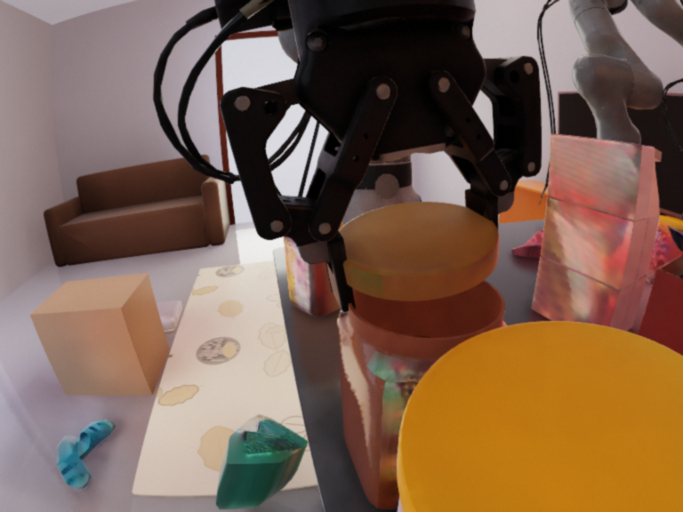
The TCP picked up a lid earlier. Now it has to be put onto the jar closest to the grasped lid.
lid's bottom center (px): [416, 252]
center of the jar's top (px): [427, 296]
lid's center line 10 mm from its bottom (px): [415, 233]
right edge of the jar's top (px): [504, 299]
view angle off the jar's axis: 64 deg
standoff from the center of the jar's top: 16.8 mm
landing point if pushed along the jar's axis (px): [415, 283]
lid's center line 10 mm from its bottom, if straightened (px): [417, 232]
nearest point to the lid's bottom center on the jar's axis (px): [428, 262]
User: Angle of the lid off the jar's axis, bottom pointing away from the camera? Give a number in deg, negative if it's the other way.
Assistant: 9
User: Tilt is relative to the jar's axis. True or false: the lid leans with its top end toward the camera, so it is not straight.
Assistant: True
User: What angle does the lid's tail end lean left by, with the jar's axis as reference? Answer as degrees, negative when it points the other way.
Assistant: 5
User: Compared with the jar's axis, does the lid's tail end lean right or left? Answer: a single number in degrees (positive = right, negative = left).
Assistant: -5
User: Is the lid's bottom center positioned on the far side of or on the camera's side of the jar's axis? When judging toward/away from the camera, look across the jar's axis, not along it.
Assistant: far side
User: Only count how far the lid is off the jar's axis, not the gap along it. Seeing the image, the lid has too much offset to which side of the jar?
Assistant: The left
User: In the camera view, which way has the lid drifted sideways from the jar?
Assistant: To the left
